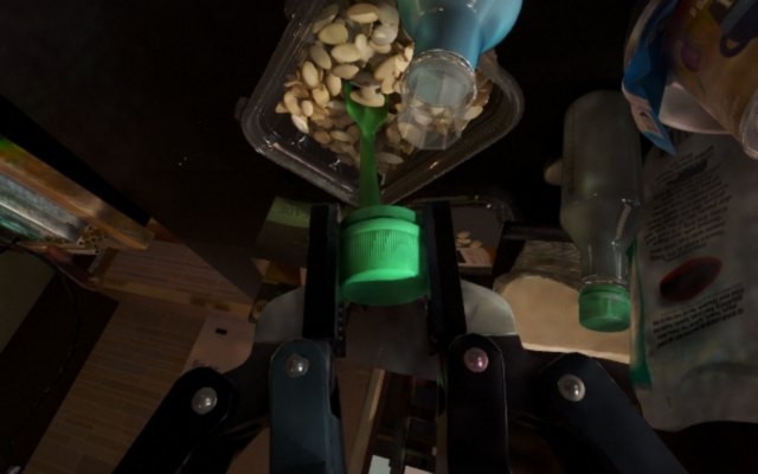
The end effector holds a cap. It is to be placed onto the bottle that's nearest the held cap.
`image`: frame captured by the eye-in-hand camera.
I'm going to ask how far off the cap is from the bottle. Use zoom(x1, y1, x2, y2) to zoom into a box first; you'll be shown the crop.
zoom(270, 0, 600, 330)
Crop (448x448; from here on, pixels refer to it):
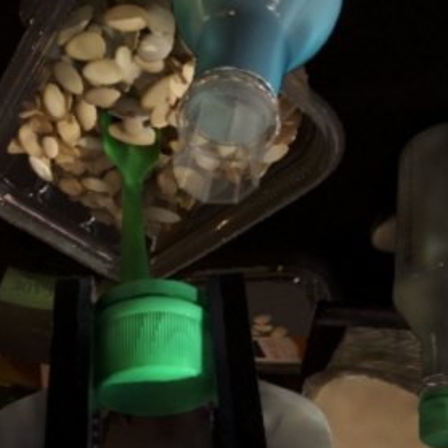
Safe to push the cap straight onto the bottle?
Not yet. Swing the cap's rear end 15° left and 3° away from the camera, pivoting on its leading end. Move the cap 6.2 mm right and 4.5 mm toward the camera. Then slide it straight on.
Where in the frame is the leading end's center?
(151, 311)
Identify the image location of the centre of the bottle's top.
(214, 175)
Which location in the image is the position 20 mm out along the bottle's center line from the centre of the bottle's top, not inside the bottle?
(198, 243)
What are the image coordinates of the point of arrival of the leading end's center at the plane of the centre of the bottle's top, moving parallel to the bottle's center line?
(186, 181)
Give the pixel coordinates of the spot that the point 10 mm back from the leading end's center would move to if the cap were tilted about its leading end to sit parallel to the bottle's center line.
(140, 353)
